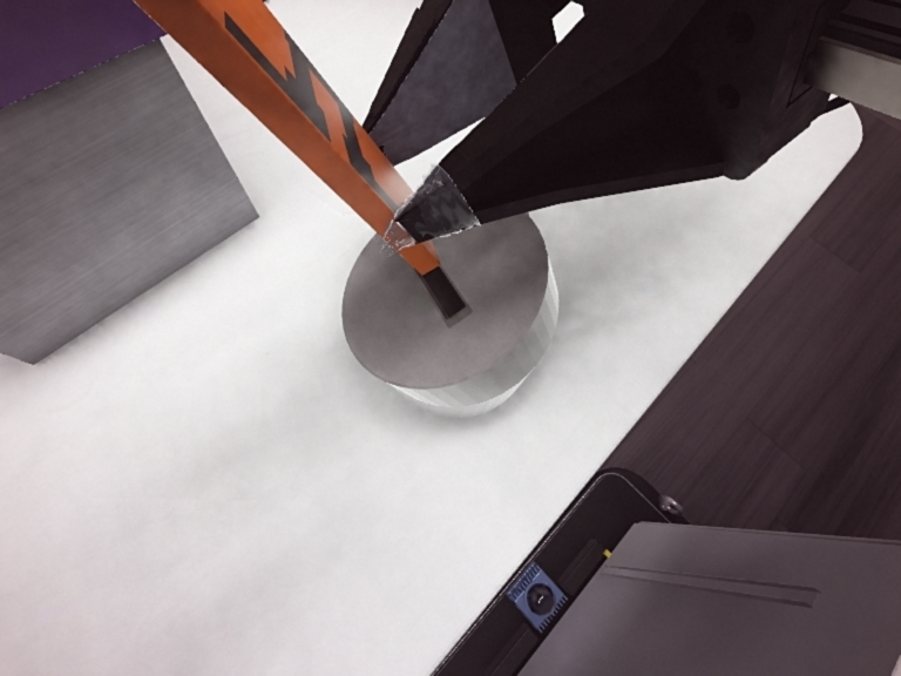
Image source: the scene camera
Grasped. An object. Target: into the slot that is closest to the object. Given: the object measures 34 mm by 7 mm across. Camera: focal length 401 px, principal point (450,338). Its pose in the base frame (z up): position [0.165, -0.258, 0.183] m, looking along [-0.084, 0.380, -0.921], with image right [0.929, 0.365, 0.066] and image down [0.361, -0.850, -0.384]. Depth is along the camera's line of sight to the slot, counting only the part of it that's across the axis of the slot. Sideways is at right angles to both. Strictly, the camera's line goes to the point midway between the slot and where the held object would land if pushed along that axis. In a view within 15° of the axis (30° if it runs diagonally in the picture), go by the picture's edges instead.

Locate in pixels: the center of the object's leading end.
(417,232)

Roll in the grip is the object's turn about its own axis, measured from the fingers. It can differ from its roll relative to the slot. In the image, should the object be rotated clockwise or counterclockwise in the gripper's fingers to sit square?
counterclockwise

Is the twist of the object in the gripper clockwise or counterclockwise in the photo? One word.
clockwise

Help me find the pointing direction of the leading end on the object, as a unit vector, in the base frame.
[0.45, 0.19, -0.87]

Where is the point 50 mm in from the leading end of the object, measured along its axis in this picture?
(305,106)

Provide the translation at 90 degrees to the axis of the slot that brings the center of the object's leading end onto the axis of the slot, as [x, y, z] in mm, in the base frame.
[-4.3, -3.2, -2.4]

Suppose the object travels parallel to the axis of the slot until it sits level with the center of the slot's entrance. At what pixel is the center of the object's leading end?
(448,274)

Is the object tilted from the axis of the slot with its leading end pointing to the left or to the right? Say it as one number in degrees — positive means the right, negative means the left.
+5

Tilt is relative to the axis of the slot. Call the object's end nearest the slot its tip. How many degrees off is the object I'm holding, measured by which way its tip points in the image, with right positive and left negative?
5°

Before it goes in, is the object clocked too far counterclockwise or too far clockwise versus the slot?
clockwise

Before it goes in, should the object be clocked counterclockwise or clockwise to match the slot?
counterclockwise

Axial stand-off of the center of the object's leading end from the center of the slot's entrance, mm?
27.6 mm

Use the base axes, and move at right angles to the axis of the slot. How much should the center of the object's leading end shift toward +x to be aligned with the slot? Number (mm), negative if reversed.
-4.3

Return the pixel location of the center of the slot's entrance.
(435,280)

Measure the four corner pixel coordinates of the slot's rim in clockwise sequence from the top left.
(407,258), (425,245), (466,306), (446,320)

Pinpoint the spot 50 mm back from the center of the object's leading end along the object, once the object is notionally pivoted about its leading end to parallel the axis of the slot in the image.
(320,96)

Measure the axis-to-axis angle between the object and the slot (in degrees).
5°
